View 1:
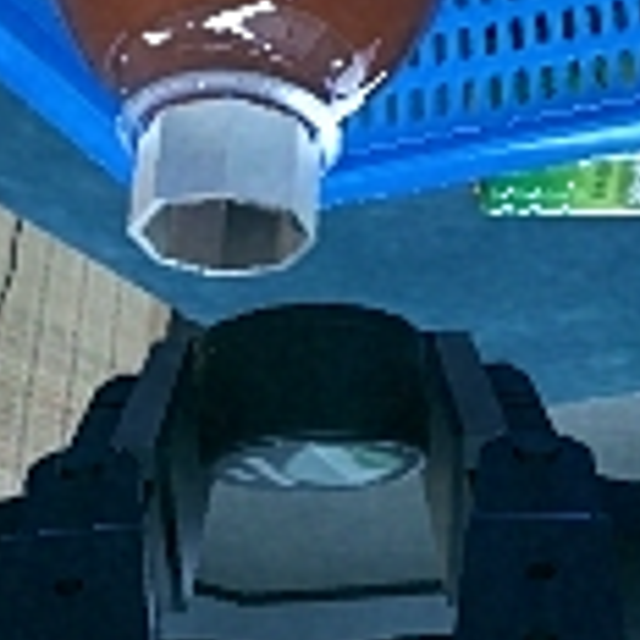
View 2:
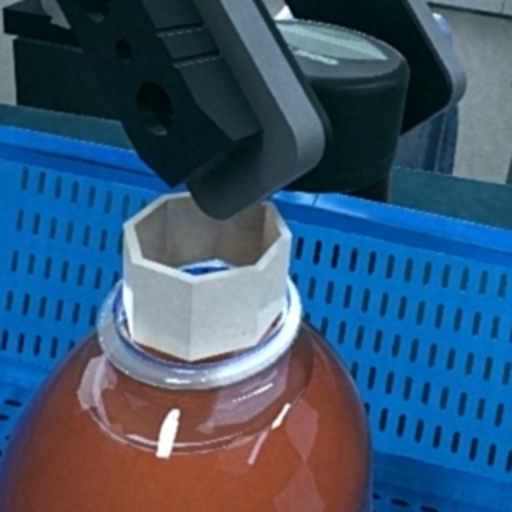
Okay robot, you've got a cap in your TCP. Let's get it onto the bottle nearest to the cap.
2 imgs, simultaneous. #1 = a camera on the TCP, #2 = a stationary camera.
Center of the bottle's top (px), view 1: (221, 237)
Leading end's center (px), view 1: (309, 345)
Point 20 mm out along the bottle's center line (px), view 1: (211, 378)
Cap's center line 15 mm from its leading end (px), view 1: (313, 453)
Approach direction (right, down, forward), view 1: [0.01, -0.93, 0.37]
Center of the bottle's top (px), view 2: (209, 230)
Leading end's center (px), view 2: (299, 146)
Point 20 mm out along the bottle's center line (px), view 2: (215, 114)
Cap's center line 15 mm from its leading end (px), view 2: (313, 58)
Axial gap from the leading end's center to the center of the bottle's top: 13 mm
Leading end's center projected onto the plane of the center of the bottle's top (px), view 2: (292, 215)
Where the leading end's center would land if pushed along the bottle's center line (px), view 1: (312, 258)

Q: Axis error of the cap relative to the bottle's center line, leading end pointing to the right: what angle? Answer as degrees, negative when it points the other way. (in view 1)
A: -4

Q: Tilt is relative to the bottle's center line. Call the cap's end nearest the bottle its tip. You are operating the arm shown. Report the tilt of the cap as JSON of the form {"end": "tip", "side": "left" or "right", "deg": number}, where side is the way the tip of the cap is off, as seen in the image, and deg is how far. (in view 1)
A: {"end": "tip", "side": "left", "deg": 4}

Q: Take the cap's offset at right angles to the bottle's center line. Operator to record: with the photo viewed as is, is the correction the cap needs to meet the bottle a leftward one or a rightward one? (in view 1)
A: Leftward

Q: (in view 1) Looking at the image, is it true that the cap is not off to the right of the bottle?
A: No

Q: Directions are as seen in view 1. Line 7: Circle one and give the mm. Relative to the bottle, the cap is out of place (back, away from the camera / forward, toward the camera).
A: Back, away from the camera, 5 mm

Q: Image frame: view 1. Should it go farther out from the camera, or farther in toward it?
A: Farther in toward the camera, 5 mm.

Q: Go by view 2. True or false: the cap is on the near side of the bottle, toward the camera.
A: False
